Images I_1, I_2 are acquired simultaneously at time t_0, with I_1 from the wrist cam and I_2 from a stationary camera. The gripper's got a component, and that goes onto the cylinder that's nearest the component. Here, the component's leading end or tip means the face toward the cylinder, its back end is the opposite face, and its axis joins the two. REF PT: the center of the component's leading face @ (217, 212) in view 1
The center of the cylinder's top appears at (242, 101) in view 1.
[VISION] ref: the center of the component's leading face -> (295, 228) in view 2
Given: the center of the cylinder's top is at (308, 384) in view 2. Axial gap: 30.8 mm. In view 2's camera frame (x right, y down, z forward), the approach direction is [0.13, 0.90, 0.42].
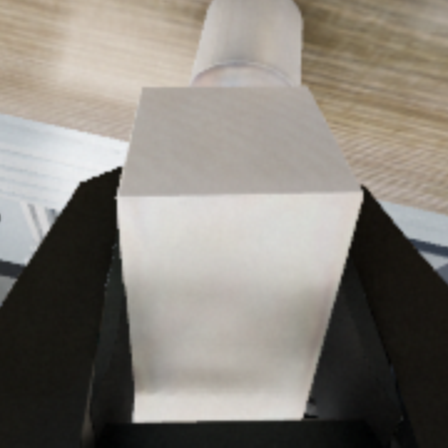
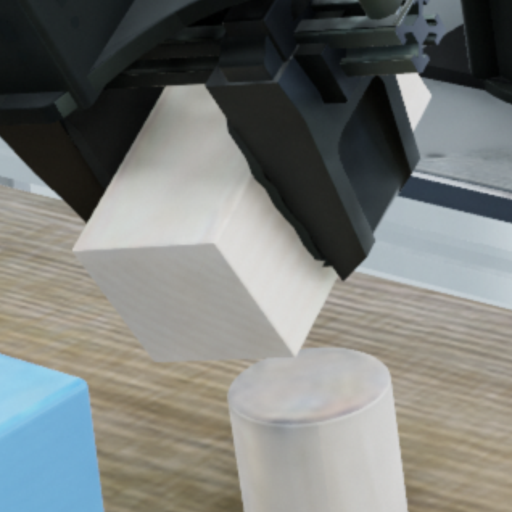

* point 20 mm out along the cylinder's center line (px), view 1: (232, 169)
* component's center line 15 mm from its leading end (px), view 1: (221, 272)
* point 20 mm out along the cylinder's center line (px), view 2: (294, 282)
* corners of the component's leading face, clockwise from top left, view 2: (295, 104), (433, 96), (294, 362), (153, 363)
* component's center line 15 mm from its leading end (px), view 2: (255, 168)
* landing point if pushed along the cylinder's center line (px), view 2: (316, 386)
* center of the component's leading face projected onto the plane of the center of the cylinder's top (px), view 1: (235, 99)
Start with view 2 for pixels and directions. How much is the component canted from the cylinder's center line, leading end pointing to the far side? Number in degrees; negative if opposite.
12.9
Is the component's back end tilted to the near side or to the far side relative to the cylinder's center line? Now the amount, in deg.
12.9° to the near side
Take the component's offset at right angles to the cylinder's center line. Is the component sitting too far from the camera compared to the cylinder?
No
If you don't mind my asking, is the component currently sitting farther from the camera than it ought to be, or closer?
closer
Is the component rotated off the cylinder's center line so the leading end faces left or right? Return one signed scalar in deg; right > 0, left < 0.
20.7
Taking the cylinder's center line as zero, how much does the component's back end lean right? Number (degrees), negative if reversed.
-20.7
